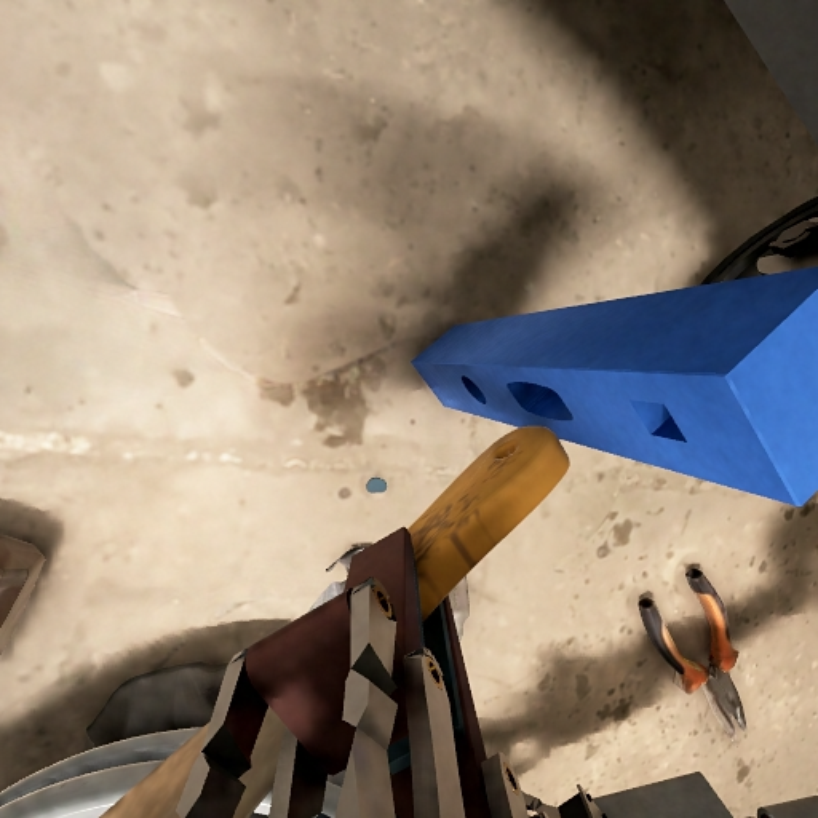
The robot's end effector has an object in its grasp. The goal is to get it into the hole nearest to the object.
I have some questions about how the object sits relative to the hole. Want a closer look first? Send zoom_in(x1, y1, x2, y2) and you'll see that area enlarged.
zoom_in(370, 350, 660, 640)
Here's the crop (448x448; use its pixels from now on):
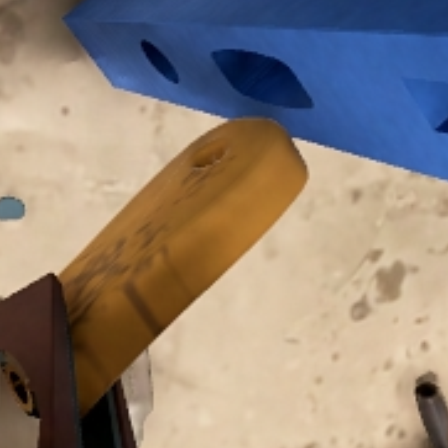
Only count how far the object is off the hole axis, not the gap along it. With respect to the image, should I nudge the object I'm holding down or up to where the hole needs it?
up
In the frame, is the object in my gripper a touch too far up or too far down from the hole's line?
down
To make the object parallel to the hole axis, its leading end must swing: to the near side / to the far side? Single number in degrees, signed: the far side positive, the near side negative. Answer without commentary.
-16
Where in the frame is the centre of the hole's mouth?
(258, 78)
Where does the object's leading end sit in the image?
(268, 139)
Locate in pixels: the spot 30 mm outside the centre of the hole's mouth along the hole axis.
(168, 156)
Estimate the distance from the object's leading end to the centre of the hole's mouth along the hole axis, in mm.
7.6 mm
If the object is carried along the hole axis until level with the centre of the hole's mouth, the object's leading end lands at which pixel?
(290, 120)
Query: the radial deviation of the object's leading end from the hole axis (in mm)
13.6 mm
